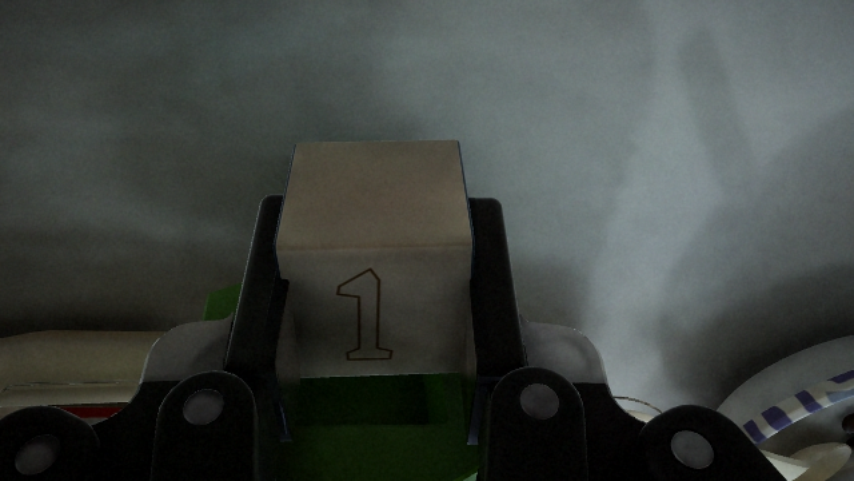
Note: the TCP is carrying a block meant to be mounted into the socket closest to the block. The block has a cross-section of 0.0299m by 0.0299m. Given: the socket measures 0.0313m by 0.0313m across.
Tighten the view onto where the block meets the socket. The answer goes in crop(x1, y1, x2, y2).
crop(190, 31, 640, 481)
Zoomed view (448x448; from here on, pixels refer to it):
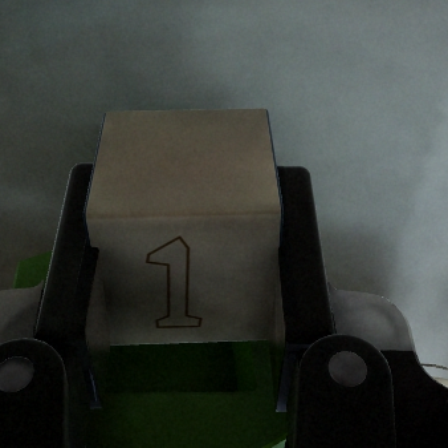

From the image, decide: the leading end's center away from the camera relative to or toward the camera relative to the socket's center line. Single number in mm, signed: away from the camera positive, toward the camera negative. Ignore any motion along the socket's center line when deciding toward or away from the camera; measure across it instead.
+2.6

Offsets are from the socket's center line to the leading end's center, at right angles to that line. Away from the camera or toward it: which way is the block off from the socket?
away

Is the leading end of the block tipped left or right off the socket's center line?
right

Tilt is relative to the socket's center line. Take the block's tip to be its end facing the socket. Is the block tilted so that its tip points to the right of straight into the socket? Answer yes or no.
yes

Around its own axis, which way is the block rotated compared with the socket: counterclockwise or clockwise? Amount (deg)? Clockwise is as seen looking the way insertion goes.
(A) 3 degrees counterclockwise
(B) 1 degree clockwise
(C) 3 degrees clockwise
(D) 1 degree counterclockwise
C

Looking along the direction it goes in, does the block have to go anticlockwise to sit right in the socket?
Yes

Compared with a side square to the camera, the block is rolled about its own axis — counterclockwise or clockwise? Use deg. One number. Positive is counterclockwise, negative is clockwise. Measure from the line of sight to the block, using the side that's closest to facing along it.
-3

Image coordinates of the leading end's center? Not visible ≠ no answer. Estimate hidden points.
(192, 283)

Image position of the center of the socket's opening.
(169, 326)

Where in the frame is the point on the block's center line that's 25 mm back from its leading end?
(186, 178)

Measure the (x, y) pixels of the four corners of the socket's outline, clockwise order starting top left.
(93, 269), (239, 271), (257, 391), (82, 393)

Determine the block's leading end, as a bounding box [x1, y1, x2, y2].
[105, 230, 277, 348]

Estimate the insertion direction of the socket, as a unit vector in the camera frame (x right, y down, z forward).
[-0.12, 0.78, 0.61]

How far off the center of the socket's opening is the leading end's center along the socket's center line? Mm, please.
9.6 mm

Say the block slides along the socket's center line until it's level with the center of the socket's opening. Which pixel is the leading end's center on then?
(188, 317)

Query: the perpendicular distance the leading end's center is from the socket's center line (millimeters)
4.4 mm
